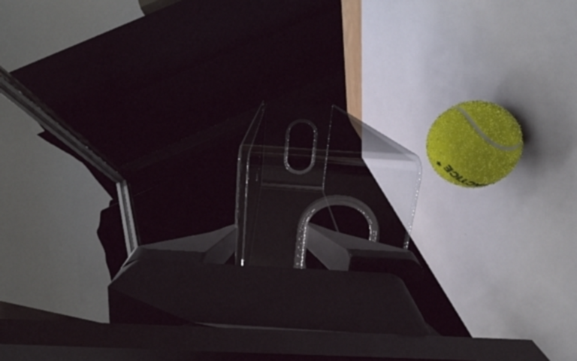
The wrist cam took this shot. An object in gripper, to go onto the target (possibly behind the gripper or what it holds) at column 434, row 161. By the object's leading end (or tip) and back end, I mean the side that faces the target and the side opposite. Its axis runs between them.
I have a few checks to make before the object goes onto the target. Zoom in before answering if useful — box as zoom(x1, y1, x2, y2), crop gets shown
zoom(237, 21, 577, 361)
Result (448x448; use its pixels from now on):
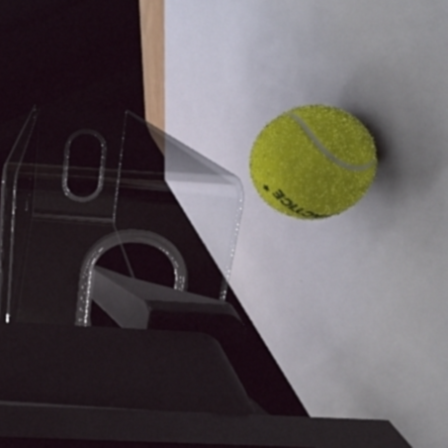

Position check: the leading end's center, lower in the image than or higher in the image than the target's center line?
Higher

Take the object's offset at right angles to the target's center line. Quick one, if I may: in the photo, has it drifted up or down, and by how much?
Up, 11 mm

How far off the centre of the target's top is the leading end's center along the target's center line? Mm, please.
67 mm

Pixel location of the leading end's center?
(148, 213)

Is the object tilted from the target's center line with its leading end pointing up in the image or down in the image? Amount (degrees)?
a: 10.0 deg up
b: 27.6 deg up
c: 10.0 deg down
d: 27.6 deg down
d

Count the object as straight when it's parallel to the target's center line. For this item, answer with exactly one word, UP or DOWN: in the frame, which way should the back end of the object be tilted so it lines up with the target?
DOWN

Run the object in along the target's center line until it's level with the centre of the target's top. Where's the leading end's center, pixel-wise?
(253, 166)

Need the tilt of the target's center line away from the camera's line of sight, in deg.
67.1

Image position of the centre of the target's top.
(260, 184)

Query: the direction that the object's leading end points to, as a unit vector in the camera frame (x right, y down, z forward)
[1.00, 0.07, 0.05]

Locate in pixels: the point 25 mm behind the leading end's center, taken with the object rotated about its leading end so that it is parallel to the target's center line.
(108, 230)

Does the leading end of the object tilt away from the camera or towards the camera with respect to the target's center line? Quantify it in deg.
4.1 deg away

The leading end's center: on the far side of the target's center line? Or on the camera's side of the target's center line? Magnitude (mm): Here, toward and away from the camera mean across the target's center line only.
2 mm to the camera's side

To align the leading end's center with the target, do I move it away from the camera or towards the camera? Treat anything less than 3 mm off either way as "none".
none
